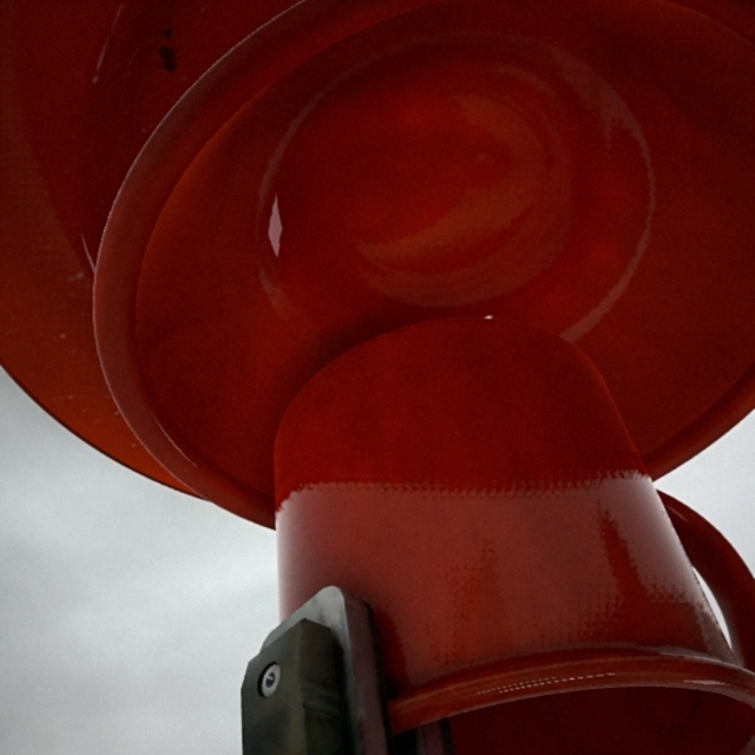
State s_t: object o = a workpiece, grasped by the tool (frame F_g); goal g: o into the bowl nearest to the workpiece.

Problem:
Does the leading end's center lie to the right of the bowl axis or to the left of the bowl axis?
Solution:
left
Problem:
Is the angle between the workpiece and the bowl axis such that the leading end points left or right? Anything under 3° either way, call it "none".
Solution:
none
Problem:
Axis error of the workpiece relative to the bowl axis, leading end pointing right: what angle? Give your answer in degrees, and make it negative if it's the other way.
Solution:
+0.9
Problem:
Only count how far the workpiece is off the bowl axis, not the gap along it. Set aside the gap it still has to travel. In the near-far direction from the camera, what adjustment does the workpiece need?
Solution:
Move it nearer the camera.
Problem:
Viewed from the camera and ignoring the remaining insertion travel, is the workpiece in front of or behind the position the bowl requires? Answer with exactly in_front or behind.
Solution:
behind
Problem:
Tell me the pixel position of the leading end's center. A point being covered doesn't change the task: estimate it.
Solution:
(441, 435)
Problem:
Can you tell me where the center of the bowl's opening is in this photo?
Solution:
(490, 335)
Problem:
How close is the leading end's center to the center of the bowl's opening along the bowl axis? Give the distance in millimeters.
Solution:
4.1 mm
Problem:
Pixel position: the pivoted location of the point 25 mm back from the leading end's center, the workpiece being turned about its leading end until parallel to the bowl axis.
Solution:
(463, 522)
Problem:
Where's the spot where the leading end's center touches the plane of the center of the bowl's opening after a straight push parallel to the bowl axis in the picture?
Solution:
(437, 422)
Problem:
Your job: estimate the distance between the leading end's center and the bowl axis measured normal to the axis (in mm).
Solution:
29.0
